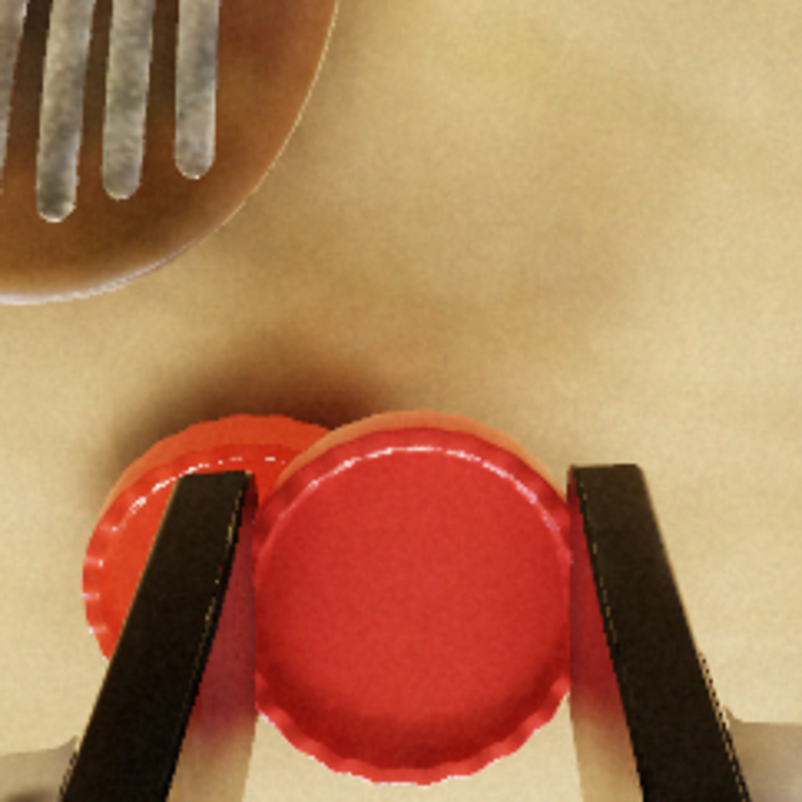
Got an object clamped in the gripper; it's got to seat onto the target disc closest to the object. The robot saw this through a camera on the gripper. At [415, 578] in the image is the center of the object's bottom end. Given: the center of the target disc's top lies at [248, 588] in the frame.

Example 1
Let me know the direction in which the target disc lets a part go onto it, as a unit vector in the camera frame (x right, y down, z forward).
[-0.12, -0.27, 0.96]
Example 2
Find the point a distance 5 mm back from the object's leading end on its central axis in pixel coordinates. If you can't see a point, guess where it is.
[414, 604]
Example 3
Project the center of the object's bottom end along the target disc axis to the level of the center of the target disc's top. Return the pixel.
[412, 529]
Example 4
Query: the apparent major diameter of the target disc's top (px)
331 px
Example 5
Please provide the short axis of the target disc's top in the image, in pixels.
276 px
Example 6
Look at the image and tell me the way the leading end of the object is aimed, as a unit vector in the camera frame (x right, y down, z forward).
[-0.07, -0.04, 1.00]
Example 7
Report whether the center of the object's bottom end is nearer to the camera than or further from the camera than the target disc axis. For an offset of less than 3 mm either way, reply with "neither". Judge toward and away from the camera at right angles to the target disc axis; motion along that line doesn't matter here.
nearer
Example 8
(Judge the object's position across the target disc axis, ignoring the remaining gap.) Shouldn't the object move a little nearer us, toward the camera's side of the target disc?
No
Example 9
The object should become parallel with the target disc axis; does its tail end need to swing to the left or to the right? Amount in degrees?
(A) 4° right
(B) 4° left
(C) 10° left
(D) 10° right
A
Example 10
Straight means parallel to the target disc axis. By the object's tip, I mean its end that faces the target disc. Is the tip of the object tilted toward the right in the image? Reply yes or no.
yes
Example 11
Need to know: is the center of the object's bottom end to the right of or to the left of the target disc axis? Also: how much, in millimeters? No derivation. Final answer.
right, 16 mm
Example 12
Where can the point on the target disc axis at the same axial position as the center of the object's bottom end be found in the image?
[239, 642]
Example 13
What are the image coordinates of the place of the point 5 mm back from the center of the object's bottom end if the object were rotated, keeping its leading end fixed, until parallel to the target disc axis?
[417, 616]
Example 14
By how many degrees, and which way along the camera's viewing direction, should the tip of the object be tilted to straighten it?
13° toward the camera
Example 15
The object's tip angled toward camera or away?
away
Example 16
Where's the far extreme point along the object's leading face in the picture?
[402, 747]
